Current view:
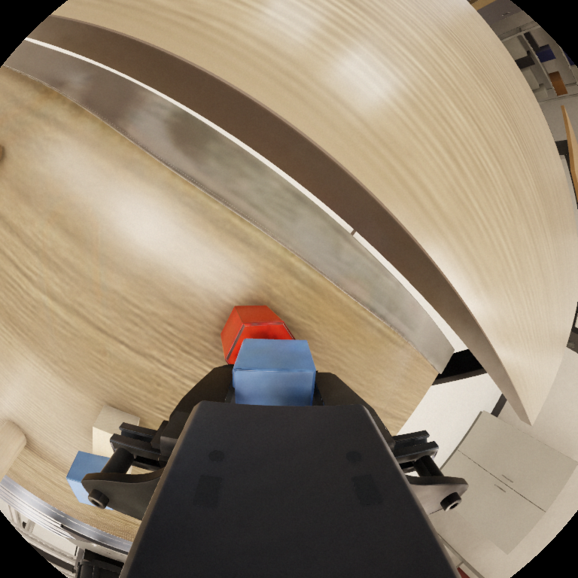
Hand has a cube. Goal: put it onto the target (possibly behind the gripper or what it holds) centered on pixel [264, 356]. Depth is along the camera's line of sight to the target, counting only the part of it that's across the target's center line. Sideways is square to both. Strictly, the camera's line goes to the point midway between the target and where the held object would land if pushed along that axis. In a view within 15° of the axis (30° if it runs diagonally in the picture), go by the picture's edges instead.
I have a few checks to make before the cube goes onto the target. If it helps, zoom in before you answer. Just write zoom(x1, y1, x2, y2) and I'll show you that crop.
zoom(180, 290, 330, 440)
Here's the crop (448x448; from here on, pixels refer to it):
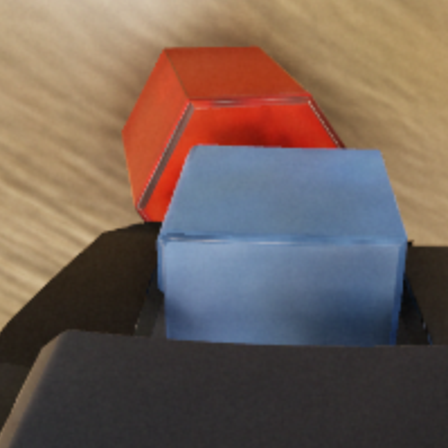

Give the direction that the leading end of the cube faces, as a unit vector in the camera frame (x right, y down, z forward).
[-0.05, -0.15, 0.99]

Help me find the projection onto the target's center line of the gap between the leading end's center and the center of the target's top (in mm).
18.3 mm

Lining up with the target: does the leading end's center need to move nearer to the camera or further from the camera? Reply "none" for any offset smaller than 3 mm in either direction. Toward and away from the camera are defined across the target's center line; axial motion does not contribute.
none

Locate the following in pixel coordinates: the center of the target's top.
[254, 199]

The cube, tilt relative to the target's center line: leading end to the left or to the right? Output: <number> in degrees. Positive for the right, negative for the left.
+13.3

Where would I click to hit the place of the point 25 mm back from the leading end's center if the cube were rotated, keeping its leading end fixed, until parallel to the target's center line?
[333, 322]

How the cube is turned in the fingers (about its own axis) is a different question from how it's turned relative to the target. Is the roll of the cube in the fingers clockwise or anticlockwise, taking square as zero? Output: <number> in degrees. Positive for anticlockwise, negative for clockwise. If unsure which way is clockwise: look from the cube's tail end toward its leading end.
+0.4

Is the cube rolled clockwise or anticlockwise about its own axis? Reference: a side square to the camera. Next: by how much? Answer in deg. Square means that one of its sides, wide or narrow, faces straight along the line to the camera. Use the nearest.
clockwise, 1.3°

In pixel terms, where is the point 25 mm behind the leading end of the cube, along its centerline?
[281, 326]

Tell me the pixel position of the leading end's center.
[281, 236]

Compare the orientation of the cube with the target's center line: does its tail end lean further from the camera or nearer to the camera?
nearer

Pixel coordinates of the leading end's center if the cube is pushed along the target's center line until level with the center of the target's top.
[254, 190]

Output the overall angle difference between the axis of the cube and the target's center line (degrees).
14.8°
